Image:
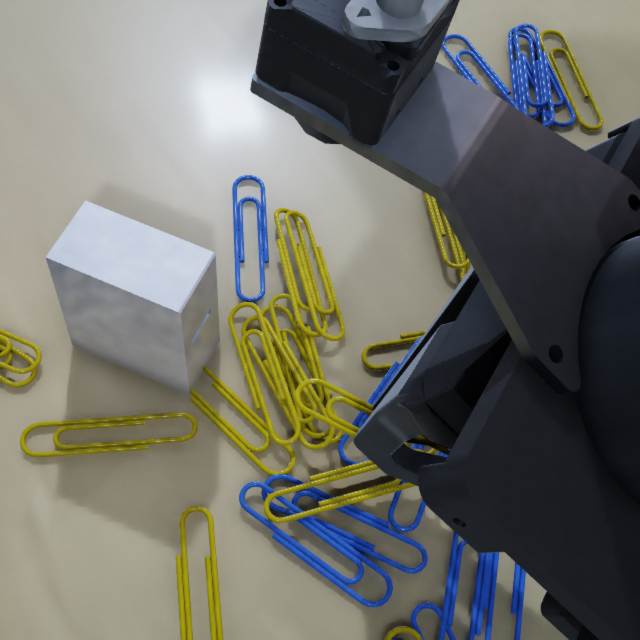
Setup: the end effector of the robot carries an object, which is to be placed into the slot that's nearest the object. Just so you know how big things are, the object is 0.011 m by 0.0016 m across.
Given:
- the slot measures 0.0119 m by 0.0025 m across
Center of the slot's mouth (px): [201, 326]
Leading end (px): [297, 387]
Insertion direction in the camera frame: [-0.92, -0.37, 0.16]
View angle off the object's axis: 79°
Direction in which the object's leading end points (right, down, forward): [-0.88, -0.43, 0.21]
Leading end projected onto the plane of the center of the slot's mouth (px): [195, 344]
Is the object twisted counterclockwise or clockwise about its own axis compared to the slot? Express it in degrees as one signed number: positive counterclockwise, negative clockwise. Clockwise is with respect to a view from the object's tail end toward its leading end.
3
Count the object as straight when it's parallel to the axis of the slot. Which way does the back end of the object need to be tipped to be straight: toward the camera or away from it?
The back end needs to be tipped away from the camera.
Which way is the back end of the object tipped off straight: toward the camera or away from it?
The back end is tipped toward the camera.
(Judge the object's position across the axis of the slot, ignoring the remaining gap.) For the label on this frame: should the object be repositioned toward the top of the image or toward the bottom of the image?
Top
